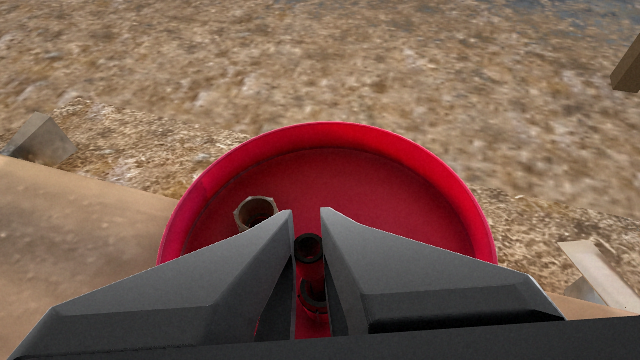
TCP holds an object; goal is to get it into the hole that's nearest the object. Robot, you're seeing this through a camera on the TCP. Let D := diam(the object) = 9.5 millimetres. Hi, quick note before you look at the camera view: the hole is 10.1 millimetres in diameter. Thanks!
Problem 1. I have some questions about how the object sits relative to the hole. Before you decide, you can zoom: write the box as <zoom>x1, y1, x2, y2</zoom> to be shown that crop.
<zoom>260, 210, 370, 320</zoom>
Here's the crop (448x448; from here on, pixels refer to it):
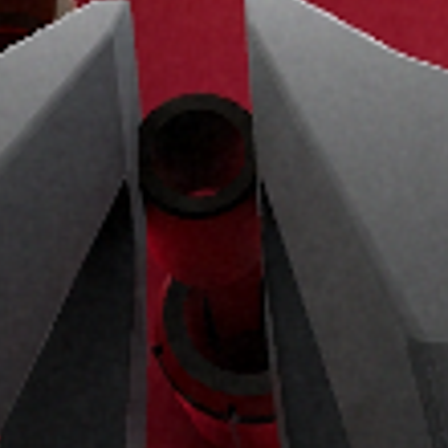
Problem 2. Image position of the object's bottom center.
(208, 229)
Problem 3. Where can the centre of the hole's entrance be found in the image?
(248, 310)
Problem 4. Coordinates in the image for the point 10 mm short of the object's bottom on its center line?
(201, 179)
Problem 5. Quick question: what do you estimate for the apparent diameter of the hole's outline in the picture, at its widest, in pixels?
129
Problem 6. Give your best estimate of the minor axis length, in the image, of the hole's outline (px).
123
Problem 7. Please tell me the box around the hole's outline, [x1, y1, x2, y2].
[184, 249, 312, 373]
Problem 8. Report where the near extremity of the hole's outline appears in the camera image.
(256, 374)
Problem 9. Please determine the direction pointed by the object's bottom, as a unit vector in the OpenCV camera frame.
[0.03, 0.55, 0.84]
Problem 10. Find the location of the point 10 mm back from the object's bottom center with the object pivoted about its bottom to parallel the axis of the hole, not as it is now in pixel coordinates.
(201, 172)
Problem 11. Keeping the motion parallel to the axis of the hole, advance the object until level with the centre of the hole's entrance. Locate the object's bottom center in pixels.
(213, 261)
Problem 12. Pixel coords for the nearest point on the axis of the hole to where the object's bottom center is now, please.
(245, 280)
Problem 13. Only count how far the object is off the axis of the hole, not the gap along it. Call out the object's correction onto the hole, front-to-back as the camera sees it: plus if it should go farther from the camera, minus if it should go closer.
-4.5 mm
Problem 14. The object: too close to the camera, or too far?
Too far
